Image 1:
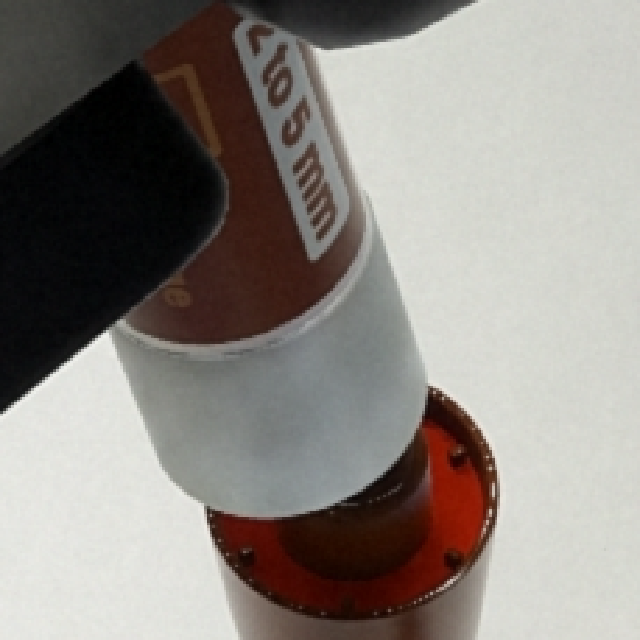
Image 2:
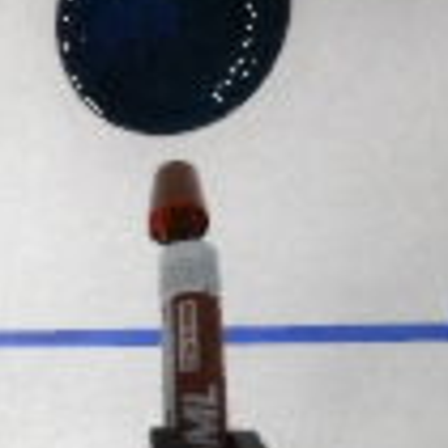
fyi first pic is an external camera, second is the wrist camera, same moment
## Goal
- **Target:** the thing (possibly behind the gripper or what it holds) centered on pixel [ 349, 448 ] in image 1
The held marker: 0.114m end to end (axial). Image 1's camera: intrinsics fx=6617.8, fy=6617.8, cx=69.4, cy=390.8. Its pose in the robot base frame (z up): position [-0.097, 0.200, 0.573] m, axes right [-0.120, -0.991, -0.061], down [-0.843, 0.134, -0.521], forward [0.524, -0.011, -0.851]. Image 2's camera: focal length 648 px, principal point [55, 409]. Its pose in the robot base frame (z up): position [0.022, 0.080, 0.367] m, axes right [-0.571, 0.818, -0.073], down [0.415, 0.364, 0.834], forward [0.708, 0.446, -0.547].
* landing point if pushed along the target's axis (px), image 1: [292, 457]
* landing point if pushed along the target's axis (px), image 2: [187, 242]
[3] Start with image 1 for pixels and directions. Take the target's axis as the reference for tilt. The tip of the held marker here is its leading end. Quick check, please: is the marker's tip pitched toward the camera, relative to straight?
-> Yes
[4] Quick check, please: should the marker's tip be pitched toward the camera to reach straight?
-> No
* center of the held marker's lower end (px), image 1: [289, 409]
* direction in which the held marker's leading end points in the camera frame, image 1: [0.25, 0.63, 0.74]
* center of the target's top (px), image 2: [178, 237]
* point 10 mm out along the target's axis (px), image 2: [179, 260]
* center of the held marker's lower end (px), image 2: [188, 256]
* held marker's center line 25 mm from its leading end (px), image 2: [191, 330]
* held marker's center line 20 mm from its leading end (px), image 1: [215, 201]
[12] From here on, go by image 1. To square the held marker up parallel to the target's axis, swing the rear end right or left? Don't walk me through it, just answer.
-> right
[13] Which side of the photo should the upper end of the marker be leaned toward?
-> The right.
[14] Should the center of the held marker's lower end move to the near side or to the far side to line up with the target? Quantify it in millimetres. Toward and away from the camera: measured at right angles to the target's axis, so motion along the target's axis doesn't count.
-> 0.5 mm to the far side
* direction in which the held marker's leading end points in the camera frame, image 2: [0.03, -0.94, 0.33]
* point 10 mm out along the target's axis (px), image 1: [345, 365]
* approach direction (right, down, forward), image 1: [0.06, 0.52, 0.85]
